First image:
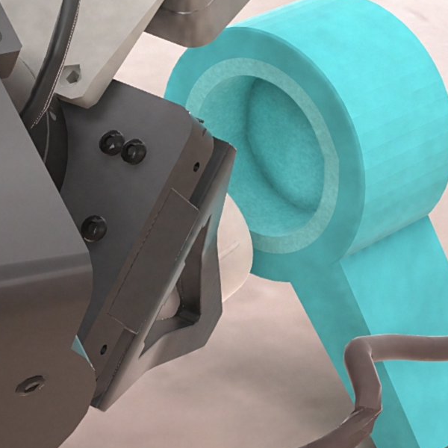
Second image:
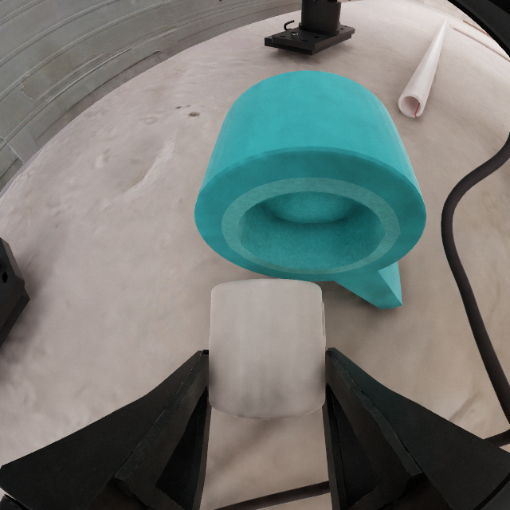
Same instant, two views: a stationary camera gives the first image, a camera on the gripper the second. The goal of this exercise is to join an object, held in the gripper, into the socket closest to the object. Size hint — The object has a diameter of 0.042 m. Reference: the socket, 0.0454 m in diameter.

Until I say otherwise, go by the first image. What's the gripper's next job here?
Swing the object's back end 10 deg up in the image, pivoting on its leading end. Move the object 11 mm up in the image and 25 mm towards the camera. Then guide it straight in.
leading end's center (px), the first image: (192,229)
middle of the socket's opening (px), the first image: (258,156)
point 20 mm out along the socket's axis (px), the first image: (209,178)
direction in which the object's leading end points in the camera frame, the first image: [0.53, -0.41, 0.74]
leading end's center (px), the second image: (266,290)
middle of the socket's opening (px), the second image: (310,239)
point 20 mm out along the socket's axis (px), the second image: (308,302)
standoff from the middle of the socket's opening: 9 mm
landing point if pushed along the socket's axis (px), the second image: (268,268)
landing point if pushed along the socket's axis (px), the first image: (215,218)
